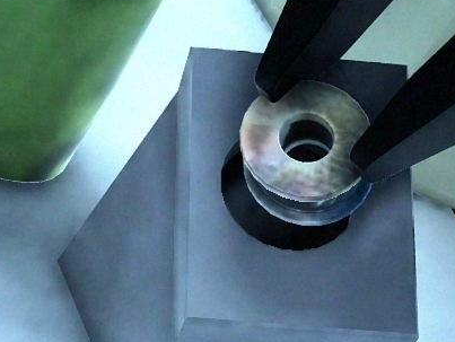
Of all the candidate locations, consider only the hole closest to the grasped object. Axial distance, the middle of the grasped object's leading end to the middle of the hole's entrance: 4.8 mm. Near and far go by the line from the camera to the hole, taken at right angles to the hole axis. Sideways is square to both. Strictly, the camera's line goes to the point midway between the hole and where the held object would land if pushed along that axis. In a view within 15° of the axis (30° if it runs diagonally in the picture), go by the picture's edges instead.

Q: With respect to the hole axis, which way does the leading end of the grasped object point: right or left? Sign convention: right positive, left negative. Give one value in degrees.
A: 8
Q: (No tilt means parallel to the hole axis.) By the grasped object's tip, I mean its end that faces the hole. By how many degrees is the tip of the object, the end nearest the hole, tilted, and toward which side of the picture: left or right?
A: 8° to the right
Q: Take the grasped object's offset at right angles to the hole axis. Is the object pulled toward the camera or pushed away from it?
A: pushed
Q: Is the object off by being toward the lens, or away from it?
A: Away from the lens, 2.4 mm.
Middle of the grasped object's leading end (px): (308, 167)
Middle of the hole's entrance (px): (289, 186)
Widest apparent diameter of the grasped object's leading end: 132 px
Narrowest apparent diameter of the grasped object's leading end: 116 px
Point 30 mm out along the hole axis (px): (325, 106)
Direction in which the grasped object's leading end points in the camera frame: [0.04, 0.45, 0.89]
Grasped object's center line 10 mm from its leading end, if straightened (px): (320, 141)
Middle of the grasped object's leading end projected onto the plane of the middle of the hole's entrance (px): (302, 179)
